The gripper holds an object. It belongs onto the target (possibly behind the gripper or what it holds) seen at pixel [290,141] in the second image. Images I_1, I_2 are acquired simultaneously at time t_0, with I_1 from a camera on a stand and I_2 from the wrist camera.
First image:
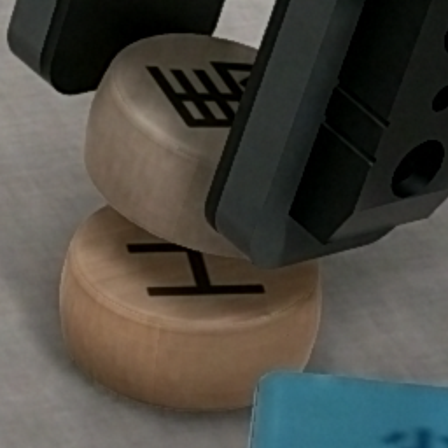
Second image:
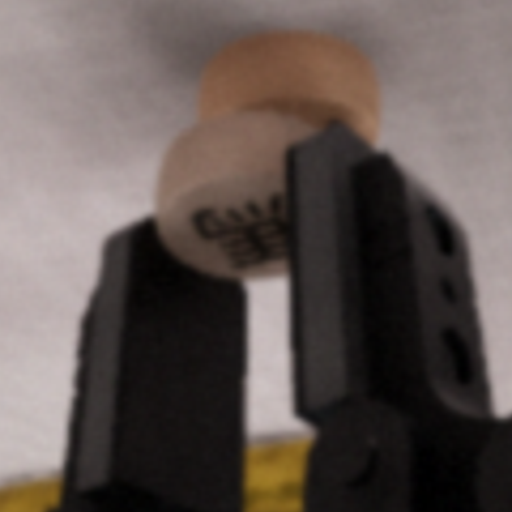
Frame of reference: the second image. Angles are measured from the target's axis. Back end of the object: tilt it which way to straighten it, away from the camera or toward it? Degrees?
Away from the camera, 12°

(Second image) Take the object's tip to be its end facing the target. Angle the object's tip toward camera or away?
toward

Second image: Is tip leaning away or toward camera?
away

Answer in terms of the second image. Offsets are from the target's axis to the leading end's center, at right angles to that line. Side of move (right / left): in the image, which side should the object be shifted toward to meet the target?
Right

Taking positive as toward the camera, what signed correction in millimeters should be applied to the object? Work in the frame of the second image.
-0.6 mm

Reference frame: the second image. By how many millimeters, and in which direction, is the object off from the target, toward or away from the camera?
0.6 mm toward the camera

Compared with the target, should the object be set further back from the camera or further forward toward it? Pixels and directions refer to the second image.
Further back
